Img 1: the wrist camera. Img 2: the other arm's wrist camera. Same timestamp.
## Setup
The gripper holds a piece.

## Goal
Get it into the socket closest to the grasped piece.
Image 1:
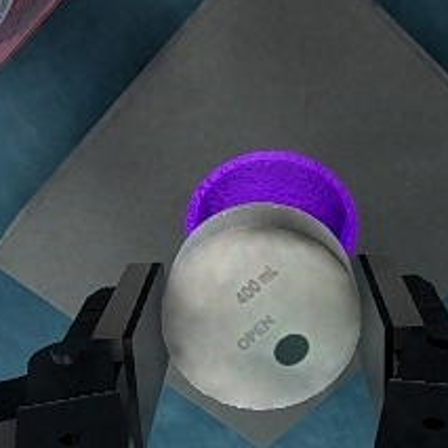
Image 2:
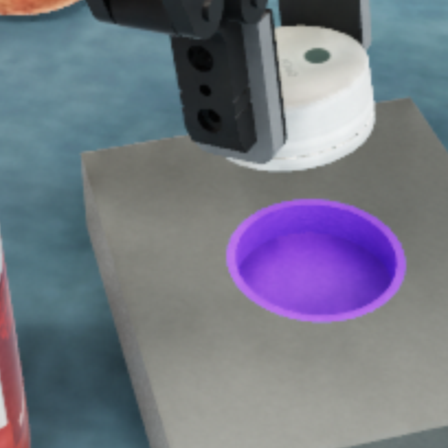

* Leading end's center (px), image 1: (262, 289)
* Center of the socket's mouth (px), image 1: (271, 231)
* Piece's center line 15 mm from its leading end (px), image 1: (261, 317)
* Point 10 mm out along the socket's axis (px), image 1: (271, 248)
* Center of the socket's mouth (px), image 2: (315, 257)
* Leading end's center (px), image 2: (292, 125)
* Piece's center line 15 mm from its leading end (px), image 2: (285, 73)
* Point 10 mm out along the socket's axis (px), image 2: (317, 229)
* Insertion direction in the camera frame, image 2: [0.03, 0.79, 0.61]
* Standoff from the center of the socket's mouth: 43 mm
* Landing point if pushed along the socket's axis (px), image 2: (286, 251)
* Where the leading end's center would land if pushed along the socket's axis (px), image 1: (263, 206)

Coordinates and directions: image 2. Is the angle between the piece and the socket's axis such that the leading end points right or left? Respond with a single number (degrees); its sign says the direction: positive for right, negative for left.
8

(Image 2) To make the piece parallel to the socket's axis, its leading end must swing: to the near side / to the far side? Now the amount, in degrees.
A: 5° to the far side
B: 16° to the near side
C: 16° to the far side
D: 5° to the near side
A

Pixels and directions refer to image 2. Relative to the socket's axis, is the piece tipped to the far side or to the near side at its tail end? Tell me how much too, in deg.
Far side, 5°

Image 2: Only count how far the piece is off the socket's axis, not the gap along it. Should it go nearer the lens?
Yes

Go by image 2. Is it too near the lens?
No

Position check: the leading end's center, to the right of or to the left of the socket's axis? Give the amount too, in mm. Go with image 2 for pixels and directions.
Left, 8 mm

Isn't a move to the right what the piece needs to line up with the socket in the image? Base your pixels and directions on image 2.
Yes

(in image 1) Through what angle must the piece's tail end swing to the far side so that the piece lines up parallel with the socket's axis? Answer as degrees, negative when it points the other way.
10

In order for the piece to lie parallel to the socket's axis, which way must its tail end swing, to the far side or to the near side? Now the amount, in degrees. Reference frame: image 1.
Far side, 10°
